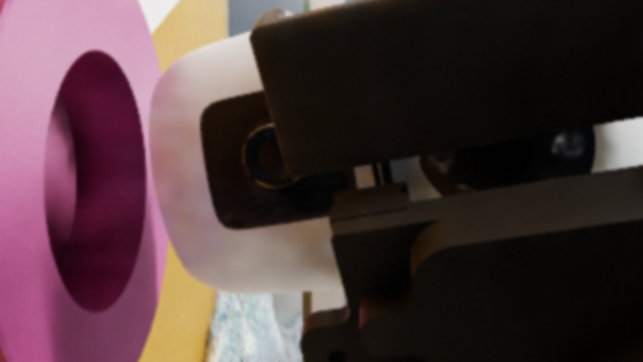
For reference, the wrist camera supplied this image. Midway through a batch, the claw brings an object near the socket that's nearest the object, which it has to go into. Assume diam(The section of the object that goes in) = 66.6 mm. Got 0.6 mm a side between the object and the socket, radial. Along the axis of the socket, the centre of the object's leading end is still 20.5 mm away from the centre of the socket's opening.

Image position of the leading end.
[185, 178]

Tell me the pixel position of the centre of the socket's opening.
[103, 181]

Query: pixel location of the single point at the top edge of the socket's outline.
[103, 50]

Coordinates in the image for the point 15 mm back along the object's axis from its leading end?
[239, 168]

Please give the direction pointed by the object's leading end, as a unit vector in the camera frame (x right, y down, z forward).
[-0.97, 0.17, 0.19]

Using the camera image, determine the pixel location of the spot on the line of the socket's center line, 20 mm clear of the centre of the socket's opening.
[177, 182]

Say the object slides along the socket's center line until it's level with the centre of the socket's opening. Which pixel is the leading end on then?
[111, 178]

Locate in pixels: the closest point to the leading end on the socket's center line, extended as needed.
[179, 182]

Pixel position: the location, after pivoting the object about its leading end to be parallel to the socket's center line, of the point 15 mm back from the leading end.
[240, 178]

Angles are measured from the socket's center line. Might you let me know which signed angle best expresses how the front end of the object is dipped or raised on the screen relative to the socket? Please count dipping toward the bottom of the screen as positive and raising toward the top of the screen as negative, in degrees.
+10°

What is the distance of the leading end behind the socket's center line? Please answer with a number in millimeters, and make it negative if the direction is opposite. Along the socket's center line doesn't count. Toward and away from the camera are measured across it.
6

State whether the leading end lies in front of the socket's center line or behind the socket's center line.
Behind
